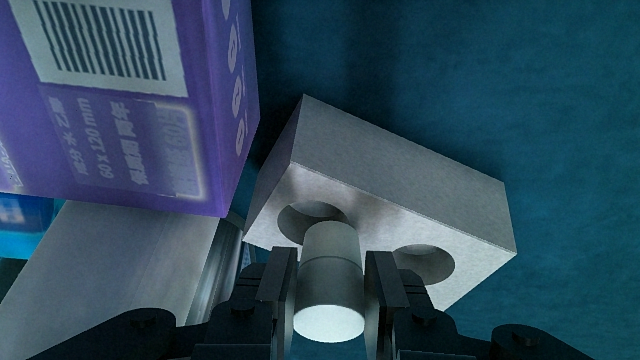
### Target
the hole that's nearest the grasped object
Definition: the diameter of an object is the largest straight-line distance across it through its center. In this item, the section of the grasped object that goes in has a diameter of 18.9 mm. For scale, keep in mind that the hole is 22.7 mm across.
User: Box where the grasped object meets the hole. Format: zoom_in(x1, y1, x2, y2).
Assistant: zoom_in(210, 150, 400, 340)
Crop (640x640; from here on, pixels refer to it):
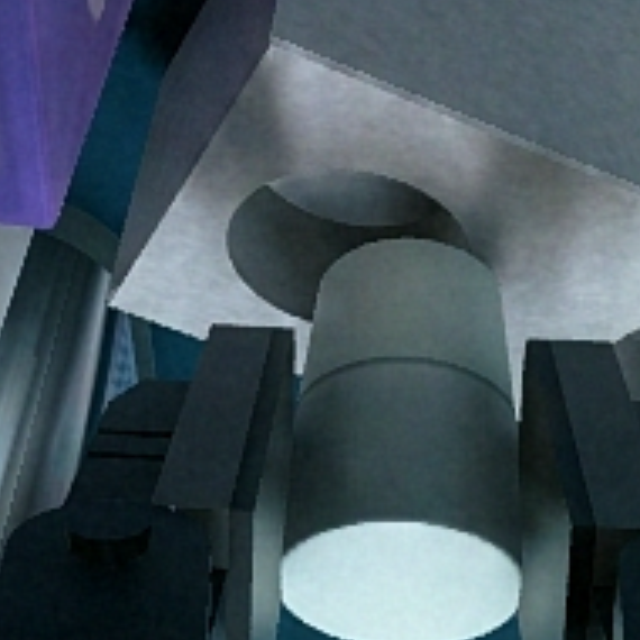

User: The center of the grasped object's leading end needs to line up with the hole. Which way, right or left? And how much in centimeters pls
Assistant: 0.60 cm left
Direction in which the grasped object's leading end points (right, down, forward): [0.04, -0.72, 0.69]
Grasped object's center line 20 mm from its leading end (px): (403, 482)
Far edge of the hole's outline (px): (340, 328)
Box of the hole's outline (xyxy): [226, 169, 471, 330]
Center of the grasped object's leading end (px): (410, 294)
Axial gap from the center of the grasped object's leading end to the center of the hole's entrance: 0.28 cm
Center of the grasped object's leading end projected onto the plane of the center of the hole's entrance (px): (412, 271)

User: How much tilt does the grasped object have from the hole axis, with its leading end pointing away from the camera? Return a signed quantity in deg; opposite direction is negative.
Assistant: -0.6
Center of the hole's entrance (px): (348, 253)

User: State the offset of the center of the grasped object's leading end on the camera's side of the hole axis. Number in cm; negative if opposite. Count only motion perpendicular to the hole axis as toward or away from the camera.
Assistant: -0.14

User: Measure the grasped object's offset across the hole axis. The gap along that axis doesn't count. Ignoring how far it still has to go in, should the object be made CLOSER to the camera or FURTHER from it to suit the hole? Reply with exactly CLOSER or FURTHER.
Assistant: CLOSER
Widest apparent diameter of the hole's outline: 247 px
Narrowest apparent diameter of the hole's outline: 159 px

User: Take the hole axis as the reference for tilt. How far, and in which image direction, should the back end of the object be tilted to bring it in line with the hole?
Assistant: 3.3° to the left
